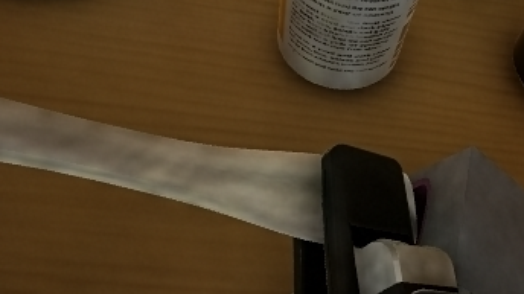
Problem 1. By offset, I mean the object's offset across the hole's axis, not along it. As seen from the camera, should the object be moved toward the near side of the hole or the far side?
far
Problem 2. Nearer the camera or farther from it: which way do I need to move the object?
Farther from it.
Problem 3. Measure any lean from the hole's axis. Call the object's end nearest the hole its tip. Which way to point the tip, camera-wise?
Toward the camera.
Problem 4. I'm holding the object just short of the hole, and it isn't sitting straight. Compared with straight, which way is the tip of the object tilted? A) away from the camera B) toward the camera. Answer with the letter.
A
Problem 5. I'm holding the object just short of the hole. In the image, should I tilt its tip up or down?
Down
